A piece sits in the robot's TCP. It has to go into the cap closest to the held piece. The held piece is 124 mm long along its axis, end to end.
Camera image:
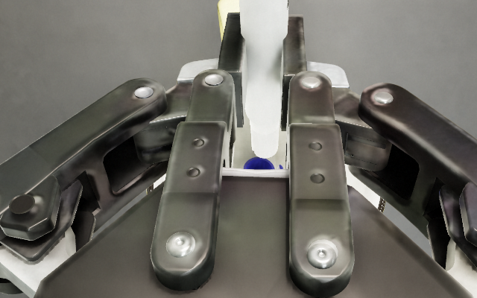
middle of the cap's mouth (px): [259, 170]
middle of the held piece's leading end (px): [264, 146]
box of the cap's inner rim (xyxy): [245, 159, 272, 182]
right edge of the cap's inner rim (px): [272, 174]
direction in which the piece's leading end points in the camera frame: [0.05, 0.50, 0.87]
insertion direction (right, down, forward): [-0.09, 0.51, 0.86]
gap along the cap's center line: 19.7 mm
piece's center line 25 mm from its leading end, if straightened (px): [273, 115]
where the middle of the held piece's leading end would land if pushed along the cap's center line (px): [259, 167]
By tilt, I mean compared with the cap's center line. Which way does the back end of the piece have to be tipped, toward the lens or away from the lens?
Away from the lens
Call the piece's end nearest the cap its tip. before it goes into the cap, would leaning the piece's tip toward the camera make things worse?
no
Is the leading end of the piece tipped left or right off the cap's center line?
right
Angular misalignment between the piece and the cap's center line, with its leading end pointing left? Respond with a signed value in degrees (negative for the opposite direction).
-8
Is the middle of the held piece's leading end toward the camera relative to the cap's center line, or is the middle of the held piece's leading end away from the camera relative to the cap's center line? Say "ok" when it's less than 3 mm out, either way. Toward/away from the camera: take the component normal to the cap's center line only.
ok
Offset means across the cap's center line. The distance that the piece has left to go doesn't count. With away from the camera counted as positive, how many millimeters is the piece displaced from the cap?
1.9 mm
